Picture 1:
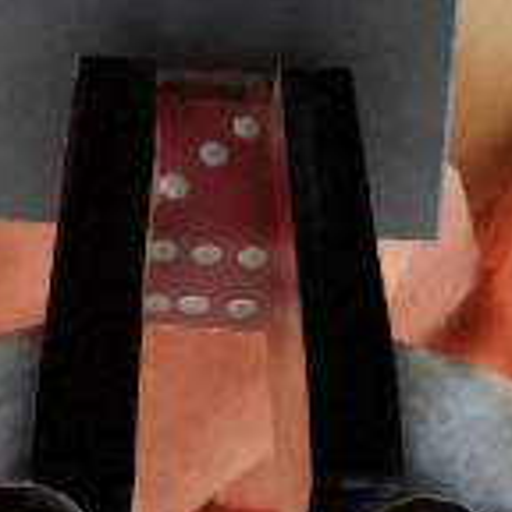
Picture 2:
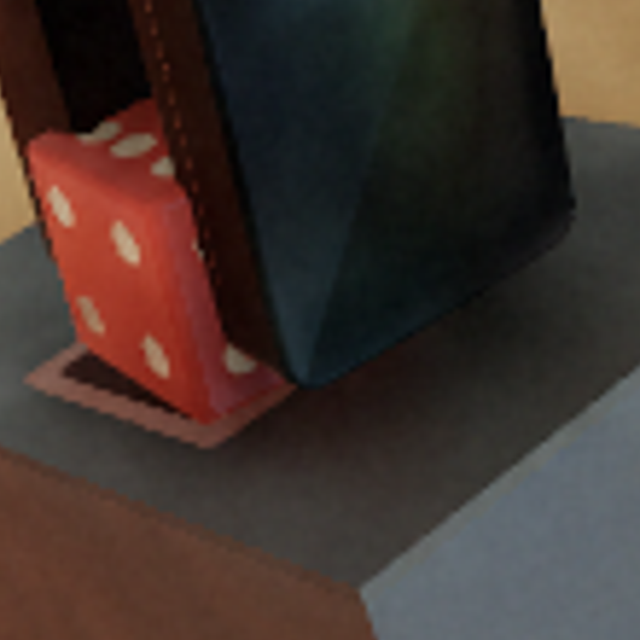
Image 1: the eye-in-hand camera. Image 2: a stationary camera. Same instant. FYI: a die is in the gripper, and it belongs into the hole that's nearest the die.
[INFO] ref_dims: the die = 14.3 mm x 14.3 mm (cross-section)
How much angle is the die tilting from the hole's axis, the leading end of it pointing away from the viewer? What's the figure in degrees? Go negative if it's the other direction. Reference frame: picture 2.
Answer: 3
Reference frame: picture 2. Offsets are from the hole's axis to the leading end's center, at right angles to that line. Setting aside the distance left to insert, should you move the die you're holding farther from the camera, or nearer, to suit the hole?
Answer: Farther
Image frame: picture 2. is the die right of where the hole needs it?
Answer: yes
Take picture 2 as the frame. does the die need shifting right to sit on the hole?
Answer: no
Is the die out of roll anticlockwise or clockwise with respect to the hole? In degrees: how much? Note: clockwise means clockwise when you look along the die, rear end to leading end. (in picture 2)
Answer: clockwise, 9°
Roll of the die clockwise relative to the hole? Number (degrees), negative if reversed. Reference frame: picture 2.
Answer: 9
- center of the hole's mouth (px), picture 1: [173, 134]
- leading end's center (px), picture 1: [200, 147]
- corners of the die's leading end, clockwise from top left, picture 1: [134, 89], [285, 102], [262, 201], [118, 189]
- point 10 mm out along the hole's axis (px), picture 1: [164, 226]
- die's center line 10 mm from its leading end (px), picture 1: [201, 239]
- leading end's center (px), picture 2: [238, 336]
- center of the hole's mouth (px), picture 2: [219, 337]
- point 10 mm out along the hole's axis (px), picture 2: [172, 191]
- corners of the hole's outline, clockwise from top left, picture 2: [54, 373], [226, 259], [392, 299], [212, 427]
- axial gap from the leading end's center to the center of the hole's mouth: 0.9 mm
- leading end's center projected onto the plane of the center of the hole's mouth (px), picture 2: [242, 349]
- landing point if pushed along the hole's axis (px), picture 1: [200, 139]
